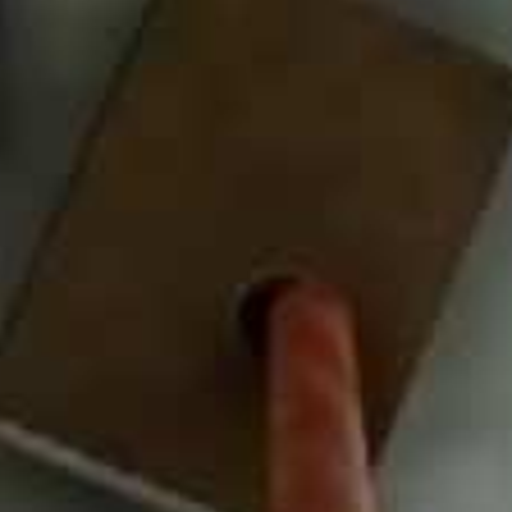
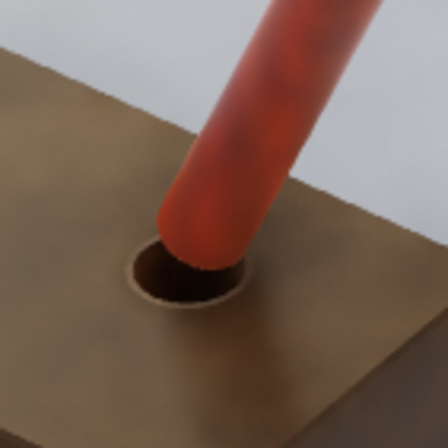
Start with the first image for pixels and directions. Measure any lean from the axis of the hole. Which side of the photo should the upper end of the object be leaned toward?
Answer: The right.

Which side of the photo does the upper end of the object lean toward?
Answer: The left.

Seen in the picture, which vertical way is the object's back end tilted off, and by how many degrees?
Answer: Down, 24°

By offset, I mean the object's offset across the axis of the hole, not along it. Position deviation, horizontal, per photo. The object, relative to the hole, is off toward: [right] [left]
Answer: Right

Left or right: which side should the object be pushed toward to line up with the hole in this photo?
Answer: left
